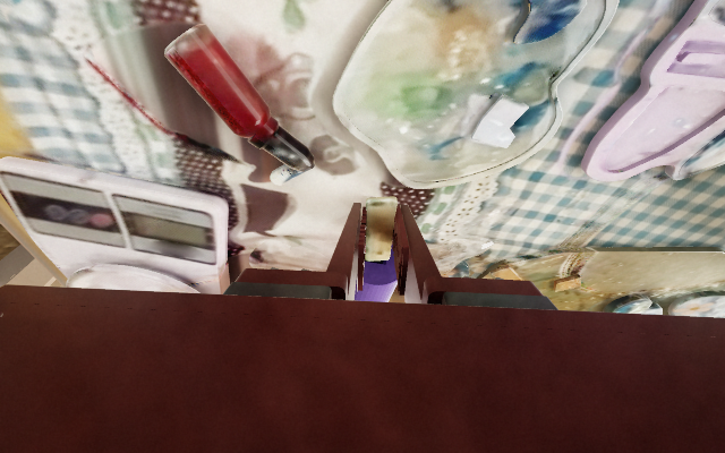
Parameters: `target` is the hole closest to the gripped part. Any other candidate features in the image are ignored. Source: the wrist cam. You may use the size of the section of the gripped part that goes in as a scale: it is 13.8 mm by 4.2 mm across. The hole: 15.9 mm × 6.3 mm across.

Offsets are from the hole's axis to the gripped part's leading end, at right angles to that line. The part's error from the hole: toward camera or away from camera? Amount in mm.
Toward camera, 8.4 mm.
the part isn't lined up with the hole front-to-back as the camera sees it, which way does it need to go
back, away from the camera
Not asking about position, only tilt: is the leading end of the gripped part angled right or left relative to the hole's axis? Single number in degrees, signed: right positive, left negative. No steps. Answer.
12.6
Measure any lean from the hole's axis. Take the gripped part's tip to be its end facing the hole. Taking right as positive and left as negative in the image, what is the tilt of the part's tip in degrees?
12.6°
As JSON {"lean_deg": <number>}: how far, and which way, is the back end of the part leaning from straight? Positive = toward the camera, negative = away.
{"lean_deg": -6.3}
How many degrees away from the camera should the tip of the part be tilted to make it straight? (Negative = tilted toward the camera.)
6.3°
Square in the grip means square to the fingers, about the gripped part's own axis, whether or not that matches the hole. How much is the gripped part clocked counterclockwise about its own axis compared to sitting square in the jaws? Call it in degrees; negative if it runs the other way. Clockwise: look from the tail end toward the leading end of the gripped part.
2.6
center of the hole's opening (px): (373, 258)
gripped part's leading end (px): (376, 259)
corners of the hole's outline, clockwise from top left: (360, 252), (386, 256), (386, 264), (359, 260)
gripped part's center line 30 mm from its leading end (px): (379, 212)
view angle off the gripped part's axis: 49.0°
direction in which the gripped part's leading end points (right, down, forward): [-0.02, 0.82, 0.57]
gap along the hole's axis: 9.9 mm
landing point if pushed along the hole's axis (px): (372, 270)
